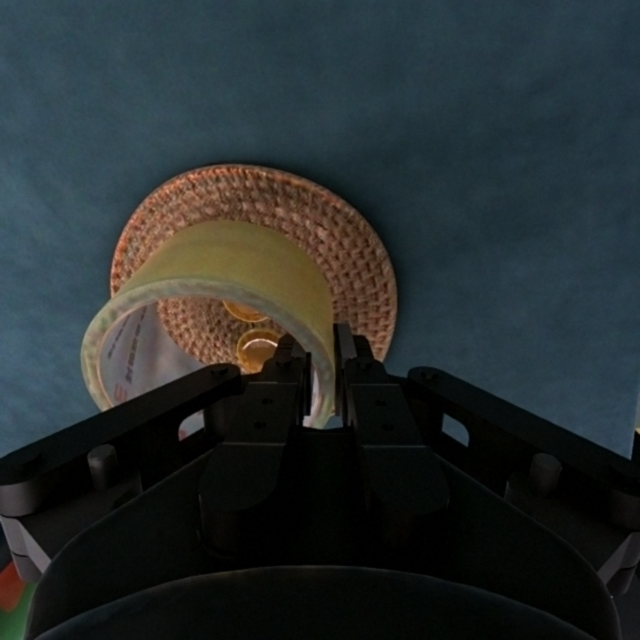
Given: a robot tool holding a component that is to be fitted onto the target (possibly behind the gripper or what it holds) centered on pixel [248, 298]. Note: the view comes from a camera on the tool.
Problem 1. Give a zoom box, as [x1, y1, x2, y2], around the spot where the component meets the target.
[90, 190, 420, 520]
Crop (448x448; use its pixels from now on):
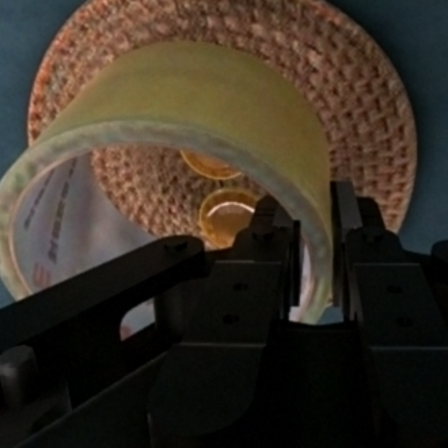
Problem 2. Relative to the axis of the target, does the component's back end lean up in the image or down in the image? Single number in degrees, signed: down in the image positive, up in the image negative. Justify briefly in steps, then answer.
Leading end at x=201, y=165
30 mm back along its center line: x=183, y=219
If it were straight, that would be at x=174, y=207
The difference has a component of 11.7 px down in the image
At about 2.93 px/mm, that's 11.7 / 2.93 = 4.0 mm
Its back end leans asin(4.0 / 30) = 8° that way, so its leading end points up in the image
Answer: 8
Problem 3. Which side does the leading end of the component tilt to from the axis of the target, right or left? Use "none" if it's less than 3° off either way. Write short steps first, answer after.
Leading end at x=201, y=165
30 mm back along its center line: x=183, y=219
If it were straight, that would be at x=174, y=207
The difference has a component of 7.4 px right
At about 3.27 px/mm, that's 7.4 / 3.27 = 2.3 mm
Its back end leans asin(2.3 / 30) = 4° that way, so its leading end points left
Answer: left
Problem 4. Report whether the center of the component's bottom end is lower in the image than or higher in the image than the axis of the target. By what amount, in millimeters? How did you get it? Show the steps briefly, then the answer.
Leading end at x=201, y=165, target at x=214, y=147
Gap along the axis ≈ 17.1 mm
Pushed straight on, it lands at x=214, y=147
Its miss has a component of 0.2 px down in the image
Scale that way ≈ 2.45 px/mm
Offset = 0.2 / 2.45 = 0.1 mm
Answer: lower, 0.1 mm
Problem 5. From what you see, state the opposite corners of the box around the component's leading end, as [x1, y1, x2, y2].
[71, 41, 328, 260]
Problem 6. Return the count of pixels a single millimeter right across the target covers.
2.6
